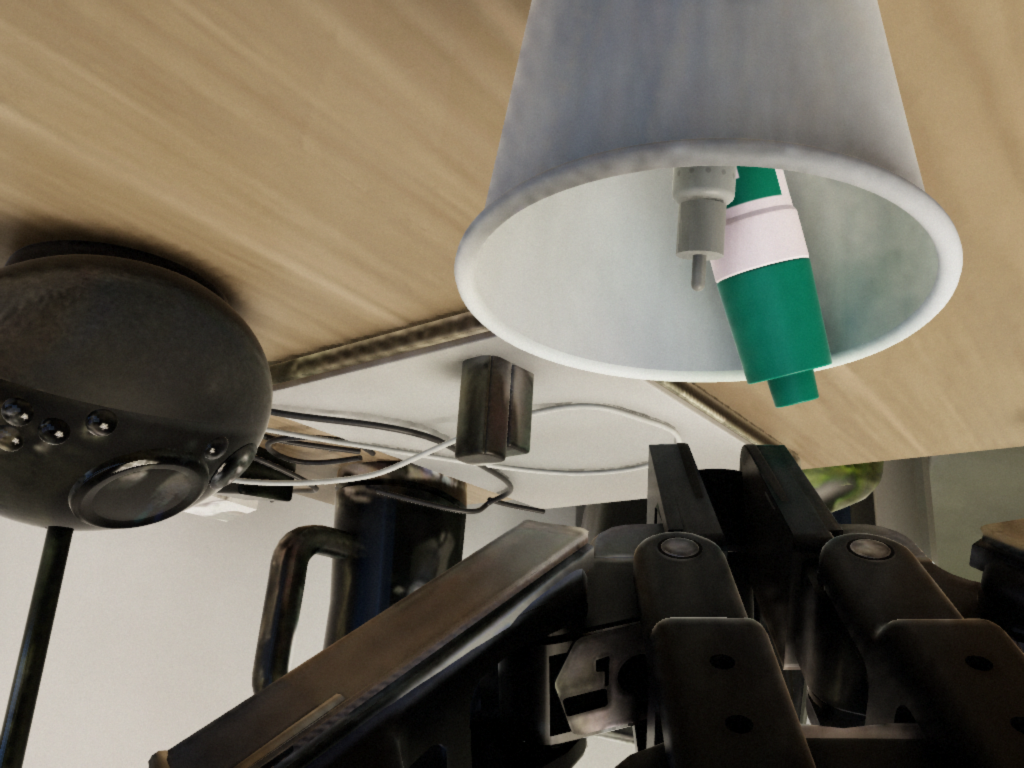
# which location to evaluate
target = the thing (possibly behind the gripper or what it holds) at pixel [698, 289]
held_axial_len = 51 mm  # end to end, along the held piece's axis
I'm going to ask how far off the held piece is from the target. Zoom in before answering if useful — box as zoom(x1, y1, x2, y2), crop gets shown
zoom(600, 240, 910, 550)
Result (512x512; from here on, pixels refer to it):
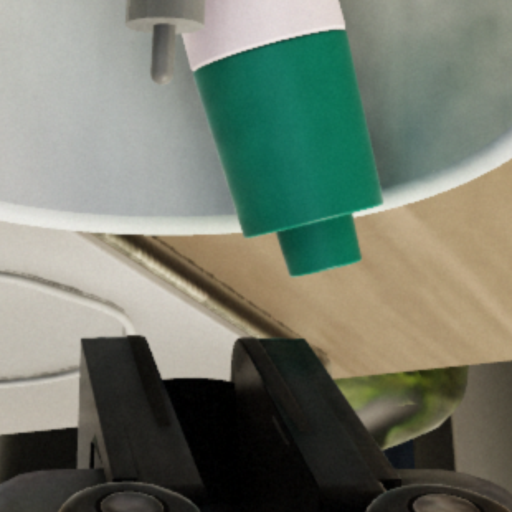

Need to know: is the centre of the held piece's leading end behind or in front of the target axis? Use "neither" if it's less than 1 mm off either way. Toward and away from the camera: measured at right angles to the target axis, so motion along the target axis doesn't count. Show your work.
Leading end at [183, 390], target at [162, 82]
Gap along the axis ≈ 35.0 mm
Pushed straight on, it lands at [178, 98]
Its miss has a component of 16.3 px away from the viewer
Scale that way ≈ 3.8 px/mm
Offset = 16.3 / 3.8 = 4.3 mm
Final answer: behind

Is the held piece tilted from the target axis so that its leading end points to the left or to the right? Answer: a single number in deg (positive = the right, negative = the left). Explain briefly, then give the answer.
Leading end at [183, 390]
10 mm back along its center line: [188, 482]
If it were straight, that would be at [184, 481]
The difference has a component of 3.9 px to the right
At about 9.63 px/mm, that's 3.9 / 9.63 = 0.4 mm
Its rear end leans asin(0.4 / 10) = 2° that way, so its leading end points to the left
Final answer: -2

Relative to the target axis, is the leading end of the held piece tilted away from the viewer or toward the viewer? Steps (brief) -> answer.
Leading end at [183, 390]
10 mm back along its center line: [188, 482]
If it were straight, that would be at [184, 481]
The difference has a component of 0.8 px away from the viewer
At about 1.91 px/mm, that's 0.8 / 1.91 = 0.4 mm
Its rear end leans asin(0.4 / 10) = 2° that way, so its leading end points toward the viewer
Final answer: toward

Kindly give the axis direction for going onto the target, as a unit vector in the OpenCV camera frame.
[0.06, -0.94, 0.34]

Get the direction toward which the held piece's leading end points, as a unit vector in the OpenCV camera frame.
[0.01, -0.95, 0.31]

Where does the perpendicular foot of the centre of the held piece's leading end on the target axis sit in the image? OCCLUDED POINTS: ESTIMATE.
[165, 379]
